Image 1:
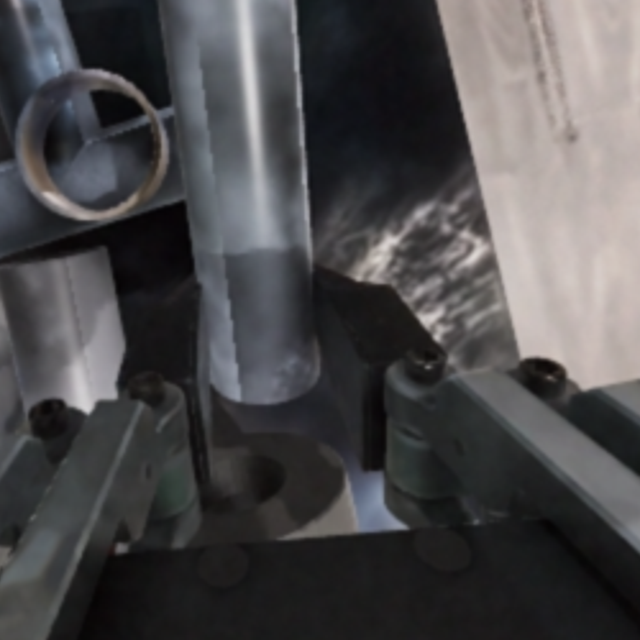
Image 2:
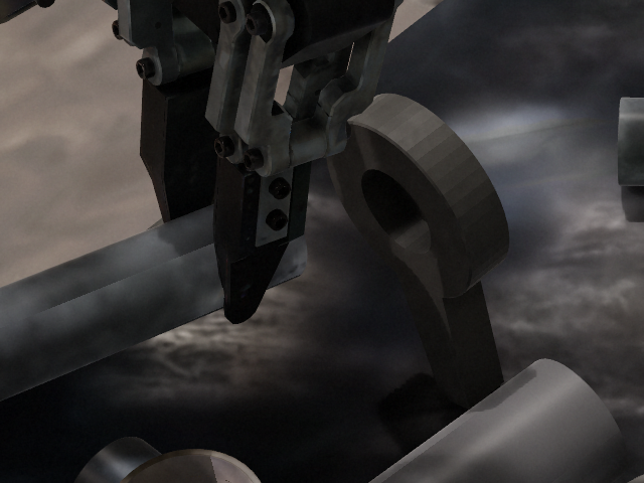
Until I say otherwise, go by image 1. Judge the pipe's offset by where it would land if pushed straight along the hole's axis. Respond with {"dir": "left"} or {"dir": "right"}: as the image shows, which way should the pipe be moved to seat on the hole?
{"dir": "left"}

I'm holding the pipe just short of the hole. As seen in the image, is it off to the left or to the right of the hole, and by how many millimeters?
To the right, 13.9 mm

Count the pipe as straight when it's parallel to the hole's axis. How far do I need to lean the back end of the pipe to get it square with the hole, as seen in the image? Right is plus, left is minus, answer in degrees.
-5.5°

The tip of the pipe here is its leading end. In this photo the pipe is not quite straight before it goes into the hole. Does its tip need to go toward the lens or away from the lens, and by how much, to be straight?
Toward the lens, 13.1°

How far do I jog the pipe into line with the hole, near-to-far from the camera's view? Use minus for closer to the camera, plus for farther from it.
+6.6 mm

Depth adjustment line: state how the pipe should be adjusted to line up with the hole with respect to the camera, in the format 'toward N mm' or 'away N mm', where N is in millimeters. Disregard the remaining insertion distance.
away 6.6 mm
